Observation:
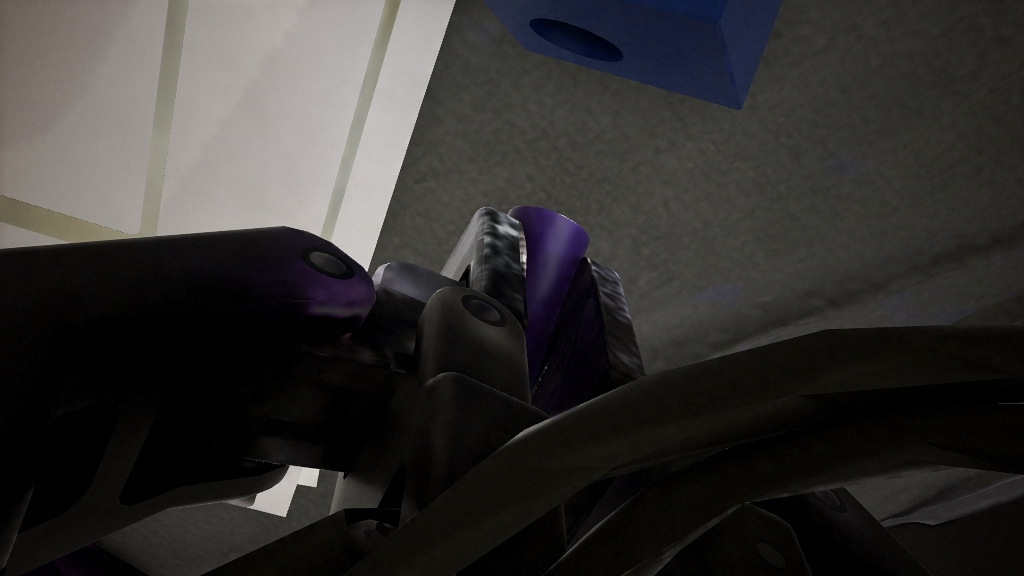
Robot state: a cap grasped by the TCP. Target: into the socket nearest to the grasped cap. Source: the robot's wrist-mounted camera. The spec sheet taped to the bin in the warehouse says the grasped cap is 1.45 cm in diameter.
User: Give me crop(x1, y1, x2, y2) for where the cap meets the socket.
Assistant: crop(390, 0, 830, 440)
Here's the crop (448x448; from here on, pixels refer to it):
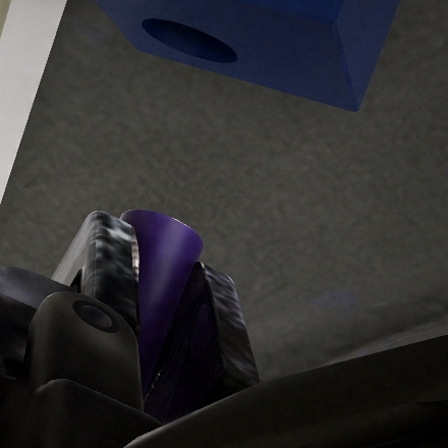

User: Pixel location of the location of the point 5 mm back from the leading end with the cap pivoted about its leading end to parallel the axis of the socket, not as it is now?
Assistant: (151, 259)

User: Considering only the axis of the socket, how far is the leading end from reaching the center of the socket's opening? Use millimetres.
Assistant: 31 mm

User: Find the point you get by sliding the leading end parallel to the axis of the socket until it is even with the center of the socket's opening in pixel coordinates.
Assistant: (228, 53)

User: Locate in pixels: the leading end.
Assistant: (162, 231)

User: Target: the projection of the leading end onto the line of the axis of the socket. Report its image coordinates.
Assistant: (124, 217)

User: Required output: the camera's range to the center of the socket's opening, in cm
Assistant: 15.8 cm

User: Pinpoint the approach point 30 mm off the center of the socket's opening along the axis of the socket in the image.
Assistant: (126, 211)

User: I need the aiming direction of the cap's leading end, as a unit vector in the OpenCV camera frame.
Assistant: [0.36, -0.89, 0.29]

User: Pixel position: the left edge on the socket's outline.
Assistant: (141, 23)

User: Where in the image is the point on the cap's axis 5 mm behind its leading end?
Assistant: (151, 257)

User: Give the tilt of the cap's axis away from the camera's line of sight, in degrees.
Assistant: 69°

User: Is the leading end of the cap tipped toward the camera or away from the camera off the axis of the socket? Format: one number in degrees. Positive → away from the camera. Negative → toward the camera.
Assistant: 18

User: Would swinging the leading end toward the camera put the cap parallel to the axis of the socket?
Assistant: yes

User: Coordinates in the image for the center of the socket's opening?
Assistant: (189, 41)

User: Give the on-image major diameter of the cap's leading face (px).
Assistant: 88 px

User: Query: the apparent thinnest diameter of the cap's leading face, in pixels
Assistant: 32 px

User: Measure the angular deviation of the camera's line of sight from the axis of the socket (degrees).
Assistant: 76°

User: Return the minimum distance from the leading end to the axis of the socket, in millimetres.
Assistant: 7 mm
